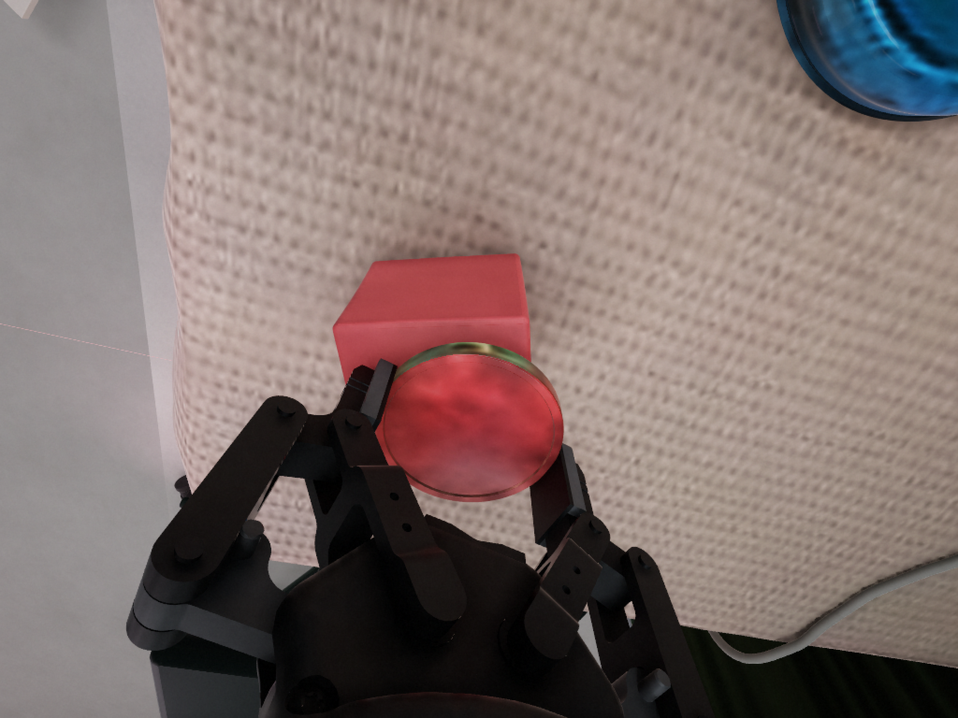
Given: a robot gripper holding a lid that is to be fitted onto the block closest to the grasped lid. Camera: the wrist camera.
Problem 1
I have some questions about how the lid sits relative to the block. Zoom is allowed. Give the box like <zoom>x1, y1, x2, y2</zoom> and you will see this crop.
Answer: <zoom>270, 160, 680, 570</zoom>
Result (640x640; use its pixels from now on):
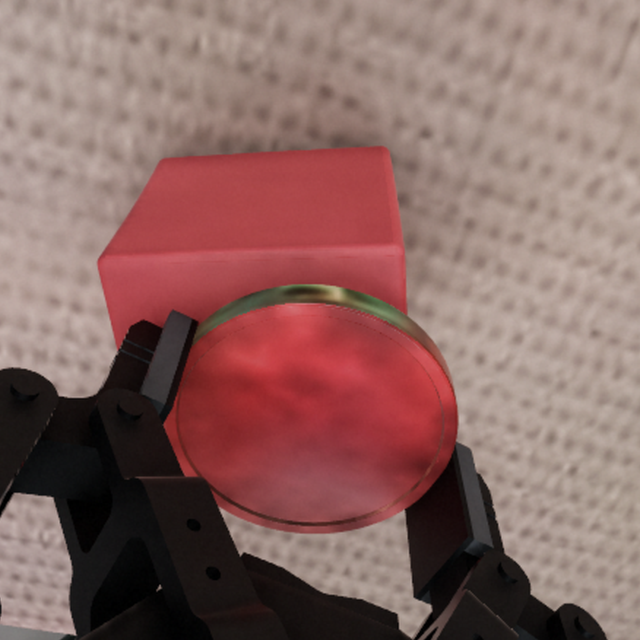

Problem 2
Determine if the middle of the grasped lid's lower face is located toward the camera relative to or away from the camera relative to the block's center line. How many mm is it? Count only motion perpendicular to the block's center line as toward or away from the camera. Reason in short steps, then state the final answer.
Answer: Leading end at (311, 407), block at (265, 383)
Gap along the axis ≈ 2.3 mm
Pushed straight on, it lands at (311, 402)
Its miss has a component of 15.1 px away from the camera
Scale that way ≈ 3.25 px/mm
Offset = 15.1 / 3.25 = 4.6 mm
So: Away, 4.6 mm

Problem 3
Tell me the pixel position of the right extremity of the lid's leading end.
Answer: (452, 421)

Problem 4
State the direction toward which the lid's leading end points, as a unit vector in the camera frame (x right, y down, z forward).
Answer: [0.03, -0.51, 0.86]

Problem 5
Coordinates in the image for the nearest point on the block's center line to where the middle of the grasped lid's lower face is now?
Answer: (264, 388)

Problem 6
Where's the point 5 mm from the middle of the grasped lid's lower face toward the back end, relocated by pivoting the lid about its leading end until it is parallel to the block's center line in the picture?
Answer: (310, 420)

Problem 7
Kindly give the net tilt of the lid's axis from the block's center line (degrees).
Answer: 1°
